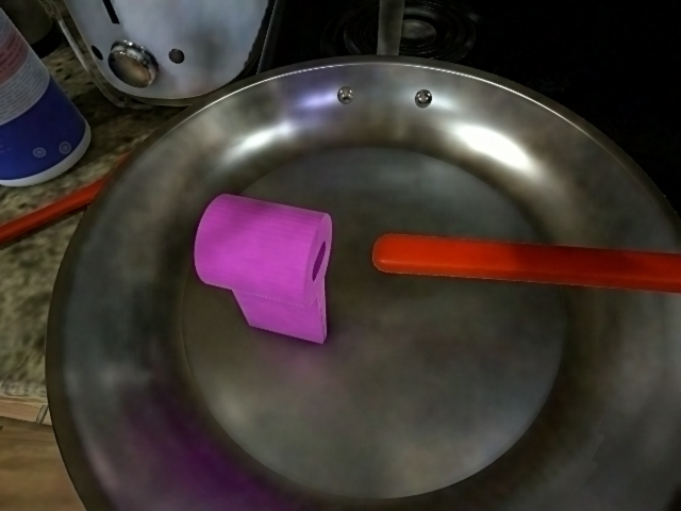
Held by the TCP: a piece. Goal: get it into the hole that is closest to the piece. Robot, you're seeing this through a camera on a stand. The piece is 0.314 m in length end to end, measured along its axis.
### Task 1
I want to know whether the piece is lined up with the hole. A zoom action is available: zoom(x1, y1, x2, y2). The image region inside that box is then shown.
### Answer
zoom(230, 120, 500, 390)
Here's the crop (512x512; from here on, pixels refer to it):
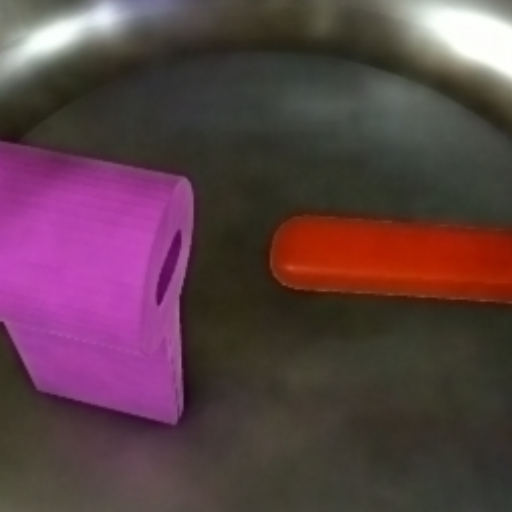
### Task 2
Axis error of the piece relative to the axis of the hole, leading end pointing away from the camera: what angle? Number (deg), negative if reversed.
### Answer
6
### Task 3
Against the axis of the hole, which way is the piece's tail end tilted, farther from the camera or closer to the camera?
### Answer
closer
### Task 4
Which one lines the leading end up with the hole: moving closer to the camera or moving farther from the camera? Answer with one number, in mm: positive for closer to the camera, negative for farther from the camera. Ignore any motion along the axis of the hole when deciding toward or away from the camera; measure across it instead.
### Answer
0
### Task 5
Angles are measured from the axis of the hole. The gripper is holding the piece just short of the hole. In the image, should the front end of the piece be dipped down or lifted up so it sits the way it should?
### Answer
up
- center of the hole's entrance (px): [169, 267]
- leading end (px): [273, 249]
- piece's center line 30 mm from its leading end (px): [421, 259]
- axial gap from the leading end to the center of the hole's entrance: 21 mm
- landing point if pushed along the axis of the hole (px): [177, 229]
